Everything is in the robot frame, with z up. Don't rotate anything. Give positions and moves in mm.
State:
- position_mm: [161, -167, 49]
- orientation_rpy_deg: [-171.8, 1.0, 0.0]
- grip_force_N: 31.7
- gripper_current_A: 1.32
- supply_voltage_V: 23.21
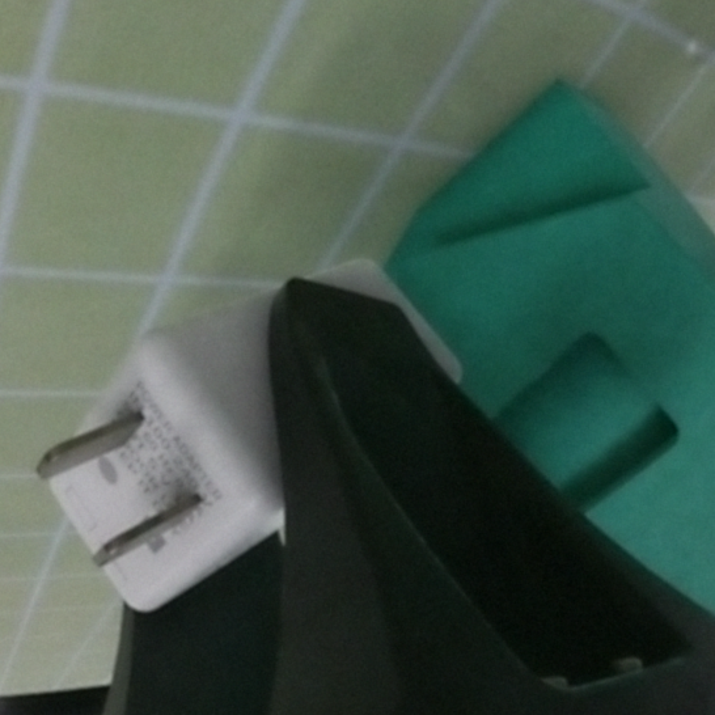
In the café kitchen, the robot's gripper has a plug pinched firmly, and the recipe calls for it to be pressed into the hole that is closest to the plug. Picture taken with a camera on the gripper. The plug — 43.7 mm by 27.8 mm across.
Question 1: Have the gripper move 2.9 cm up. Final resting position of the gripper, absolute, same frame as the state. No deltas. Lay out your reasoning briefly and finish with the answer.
Now at [161, -167, 49]
Move by [0, 0, 29]
x: 161 + 0 = 161
y: -167 + 0 = -167
z: 49 + 29 = 78
So: [161, -167, 78]
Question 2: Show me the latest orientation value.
[-171.8, 1.0, 0.0]
